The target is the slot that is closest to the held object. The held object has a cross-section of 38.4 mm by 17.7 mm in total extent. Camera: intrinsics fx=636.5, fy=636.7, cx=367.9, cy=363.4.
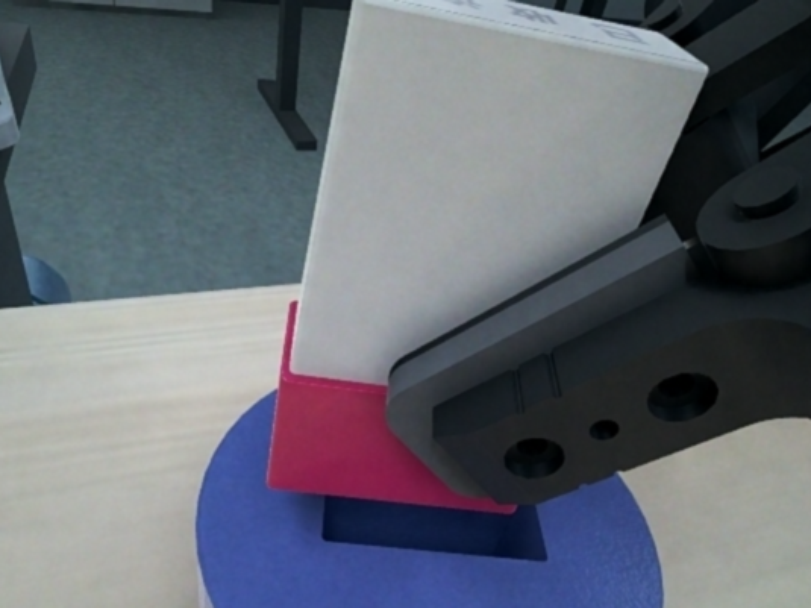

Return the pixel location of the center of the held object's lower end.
(391, 458)
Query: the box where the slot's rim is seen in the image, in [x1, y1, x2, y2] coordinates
[321, 456, 548, 562]
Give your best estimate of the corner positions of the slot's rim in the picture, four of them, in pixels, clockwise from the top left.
(327, 456), (529, 477), (548, 562), (321, 541)
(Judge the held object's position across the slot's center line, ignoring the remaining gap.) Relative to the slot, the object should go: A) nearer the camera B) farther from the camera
B
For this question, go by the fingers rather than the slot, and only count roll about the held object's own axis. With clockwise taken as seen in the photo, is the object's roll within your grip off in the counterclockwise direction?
Yes
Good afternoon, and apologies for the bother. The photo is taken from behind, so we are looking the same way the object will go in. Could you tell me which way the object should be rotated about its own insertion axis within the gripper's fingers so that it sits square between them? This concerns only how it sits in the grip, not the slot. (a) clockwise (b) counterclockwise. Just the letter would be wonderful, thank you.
a
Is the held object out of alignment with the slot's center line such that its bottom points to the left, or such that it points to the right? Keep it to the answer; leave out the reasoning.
left
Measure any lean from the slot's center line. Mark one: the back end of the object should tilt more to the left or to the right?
left
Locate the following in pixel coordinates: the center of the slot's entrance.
(433, 506)
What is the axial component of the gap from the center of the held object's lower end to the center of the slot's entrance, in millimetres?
14.7
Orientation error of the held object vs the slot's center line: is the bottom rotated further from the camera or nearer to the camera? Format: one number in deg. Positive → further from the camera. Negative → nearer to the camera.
-1
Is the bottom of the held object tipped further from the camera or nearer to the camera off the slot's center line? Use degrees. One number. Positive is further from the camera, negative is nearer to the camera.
-1
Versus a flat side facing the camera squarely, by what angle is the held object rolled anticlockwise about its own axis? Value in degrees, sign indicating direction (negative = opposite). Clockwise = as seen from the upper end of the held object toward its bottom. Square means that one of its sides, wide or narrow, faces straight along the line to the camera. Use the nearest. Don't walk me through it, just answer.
15
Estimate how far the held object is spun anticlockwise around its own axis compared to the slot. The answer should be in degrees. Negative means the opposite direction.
1
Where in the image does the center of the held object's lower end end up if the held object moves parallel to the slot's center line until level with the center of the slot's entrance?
(377, 512)
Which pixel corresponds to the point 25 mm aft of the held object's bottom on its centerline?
(428, 337)
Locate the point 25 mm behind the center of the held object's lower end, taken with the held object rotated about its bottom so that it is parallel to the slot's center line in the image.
(421, 337)
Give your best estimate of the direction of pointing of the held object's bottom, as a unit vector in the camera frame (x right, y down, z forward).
[-0.18, 0.75, 0.64]
